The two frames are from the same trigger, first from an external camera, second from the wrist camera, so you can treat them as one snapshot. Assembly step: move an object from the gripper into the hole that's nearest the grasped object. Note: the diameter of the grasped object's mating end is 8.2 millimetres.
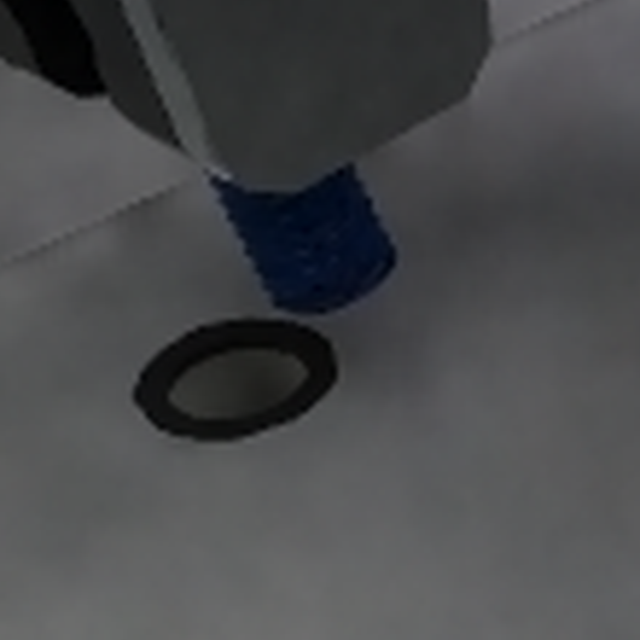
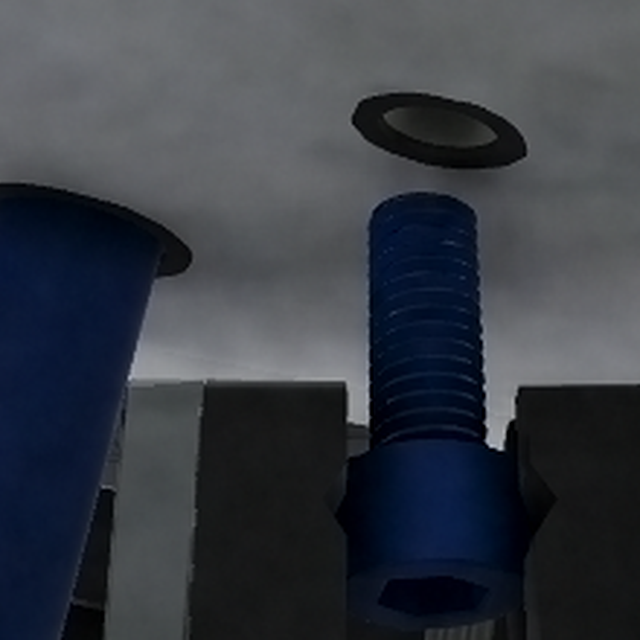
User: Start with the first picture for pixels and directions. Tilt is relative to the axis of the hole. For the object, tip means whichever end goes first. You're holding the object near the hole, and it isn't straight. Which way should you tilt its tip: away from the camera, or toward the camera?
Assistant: away
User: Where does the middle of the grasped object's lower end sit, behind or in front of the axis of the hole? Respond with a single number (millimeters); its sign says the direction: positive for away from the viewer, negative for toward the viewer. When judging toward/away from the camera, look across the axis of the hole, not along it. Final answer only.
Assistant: 2.8
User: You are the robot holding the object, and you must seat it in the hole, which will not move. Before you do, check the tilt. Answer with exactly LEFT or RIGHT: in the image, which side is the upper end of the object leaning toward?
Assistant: LEFT
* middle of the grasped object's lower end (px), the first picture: [335, 280]
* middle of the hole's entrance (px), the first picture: [235, 377]
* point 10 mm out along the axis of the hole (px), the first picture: [205, 242]
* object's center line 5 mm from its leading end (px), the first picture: [301, 214]
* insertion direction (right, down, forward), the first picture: [0.25, 0.83, 0.50]
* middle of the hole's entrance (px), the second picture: [438, 133]
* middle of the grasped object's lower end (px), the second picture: [422, 217]
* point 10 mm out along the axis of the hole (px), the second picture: [414, 264]
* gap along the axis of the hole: 3.6 mm
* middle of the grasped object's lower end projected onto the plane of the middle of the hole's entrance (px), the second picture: [430, 172]
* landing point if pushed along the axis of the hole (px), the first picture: [345, 329]
